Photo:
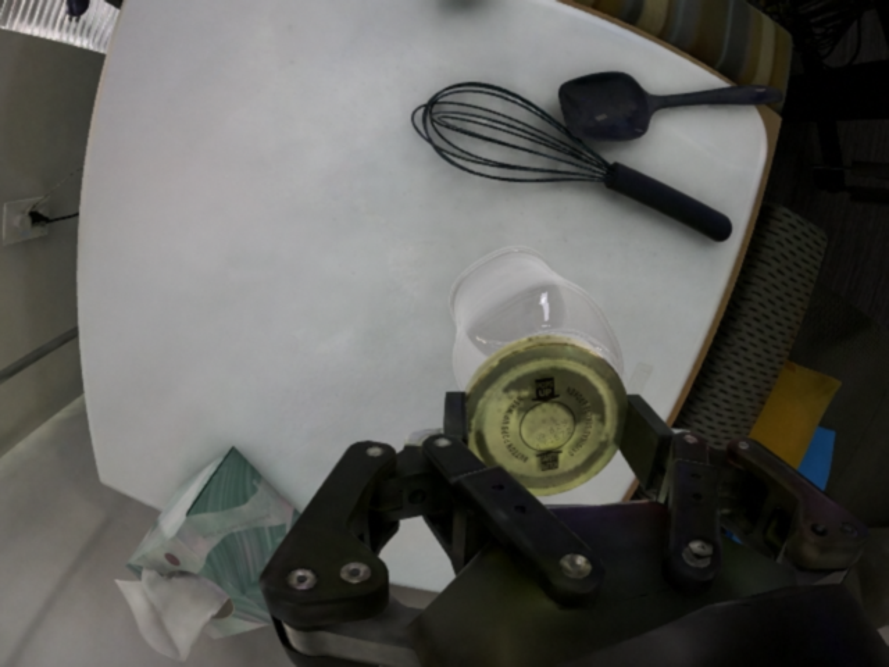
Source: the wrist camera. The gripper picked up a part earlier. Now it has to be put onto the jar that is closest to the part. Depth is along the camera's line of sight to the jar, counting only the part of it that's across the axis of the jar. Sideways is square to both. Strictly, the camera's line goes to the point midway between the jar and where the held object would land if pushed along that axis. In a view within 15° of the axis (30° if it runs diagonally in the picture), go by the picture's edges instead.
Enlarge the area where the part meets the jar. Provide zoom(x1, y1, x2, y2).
zoom(400, 260, 720, 580)
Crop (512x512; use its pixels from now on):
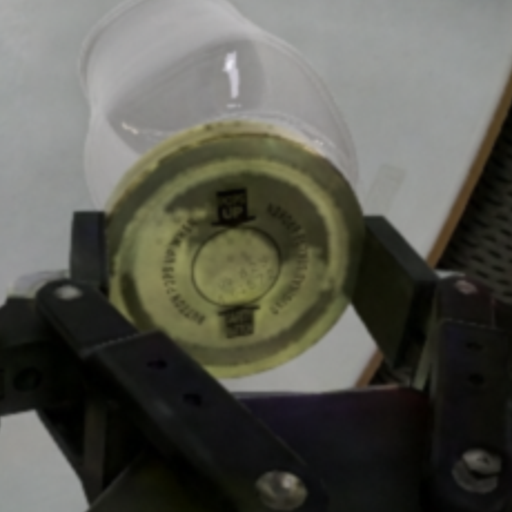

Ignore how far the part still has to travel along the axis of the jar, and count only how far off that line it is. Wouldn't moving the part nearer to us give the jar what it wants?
No

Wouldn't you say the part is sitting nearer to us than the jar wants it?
Yes

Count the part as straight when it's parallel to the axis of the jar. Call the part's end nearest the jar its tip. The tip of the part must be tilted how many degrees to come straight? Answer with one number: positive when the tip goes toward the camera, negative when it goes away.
+4°

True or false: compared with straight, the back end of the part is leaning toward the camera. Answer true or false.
true

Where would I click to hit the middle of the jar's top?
(261, 239)

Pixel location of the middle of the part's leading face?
(227, 248)

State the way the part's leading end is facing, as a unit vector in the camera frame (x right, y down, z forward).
[0.03, -0.27, 0.96]

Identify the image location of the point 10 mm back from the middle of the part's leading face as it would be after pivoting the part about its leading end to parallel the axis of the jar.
(236, 269)

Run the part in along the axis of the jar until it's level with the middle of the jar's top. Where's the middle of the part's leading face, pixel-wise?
(222, 235)
